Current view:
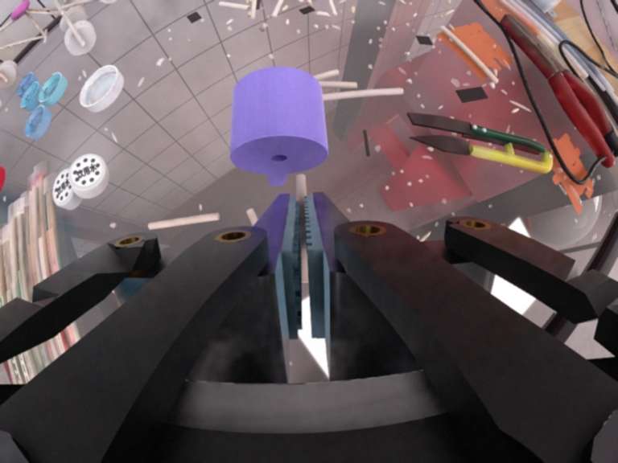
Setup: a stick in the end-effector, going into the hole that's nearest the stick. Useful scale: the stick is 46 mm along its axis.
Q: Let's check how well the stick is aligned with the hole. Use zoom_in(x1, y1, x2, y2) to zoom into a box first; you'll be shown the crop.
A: zoom_in(240, 110, 380, 250)
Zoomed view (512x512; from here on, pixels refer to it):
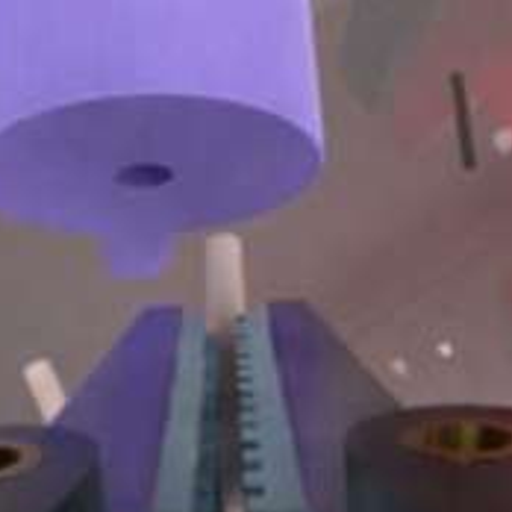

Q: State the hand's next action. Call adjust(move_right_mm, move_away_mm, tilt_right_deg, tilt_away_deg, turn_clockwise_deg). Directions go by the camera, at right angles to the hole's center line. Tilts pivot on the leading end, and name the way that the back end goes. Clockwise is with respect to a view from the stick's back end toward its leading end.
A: adjust(-8.9, -2.8, 1, 1, 0)

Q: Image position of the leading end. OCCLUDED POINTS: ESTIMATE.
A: (222, 237)

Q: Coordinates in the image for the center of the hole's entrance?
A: (144, 176)

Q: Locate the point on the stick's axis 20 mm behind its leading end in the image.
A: (230, 401)

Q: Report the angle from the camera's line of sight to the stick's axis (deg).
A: 69.1

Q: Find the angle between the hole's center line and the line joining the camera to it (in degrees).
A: 66.7

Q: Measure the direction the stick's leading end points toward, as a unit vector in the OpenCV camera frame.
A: [-0.05, -0.99, 0.16]

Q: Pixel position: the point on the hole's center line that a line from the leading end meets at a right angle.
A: (146, 233)

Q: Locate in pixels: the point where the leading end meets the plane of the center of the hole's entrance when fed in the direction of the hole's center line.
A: (219, 181)
